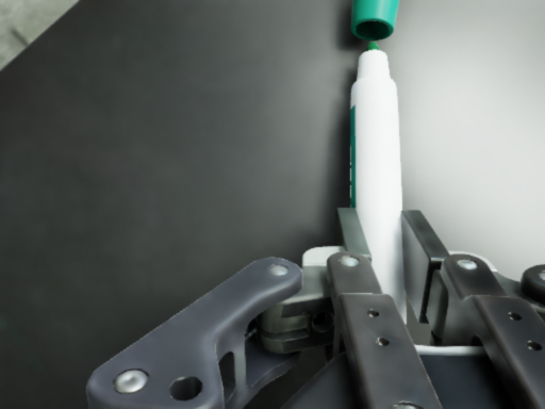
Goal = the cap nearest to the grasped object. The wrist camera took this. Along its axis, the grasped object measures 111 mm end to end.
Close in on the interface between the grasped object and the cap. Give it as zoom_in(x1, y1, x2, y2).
zoom_in(300, 0, 450, 150)
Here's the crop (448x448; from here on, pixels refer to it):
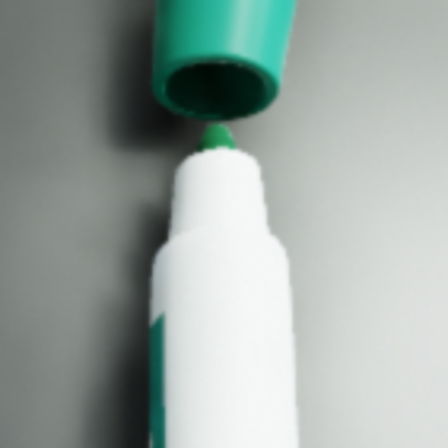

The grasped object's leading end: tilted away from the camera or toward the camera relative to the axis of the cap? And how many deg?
away, 9 deg

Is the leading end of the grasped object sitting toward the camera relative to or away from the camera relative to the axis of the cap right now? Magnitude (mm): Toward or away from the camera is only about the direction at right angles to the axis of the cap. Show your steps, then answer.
Leading end at [216, 130], cap at [214, 90]
Gap along the axis ≈ 2.7 mm
Pushed straight in, it lands at [218, 111]
Its miss has a component of 20.7 px away from the camera
Scale that way ≈ 4.09 px/mm
Offset = 20.7 / 4.09 = 5.1 mm
So: away, 5.1 mm

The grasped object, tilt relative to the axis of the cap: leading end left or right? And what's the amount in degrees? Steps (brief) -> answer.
Leading end at [216, 130]
30 mm back along its center line: [220, 322]
If it were straight, that would be at [185, 336]
The difference has a component of 32.2 px right
At about 7.78 px/mm, that's 32.2 / 7.78 = 4.1 mm
Its back end leans asin(4.1 / 30) = 8° that way, so its leading end points left
So: left, 8 deg
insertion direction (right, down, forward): [0.17, -0.97, 0.18]
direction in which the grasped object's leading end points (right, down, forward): [0.05, -0.94, 0.34]
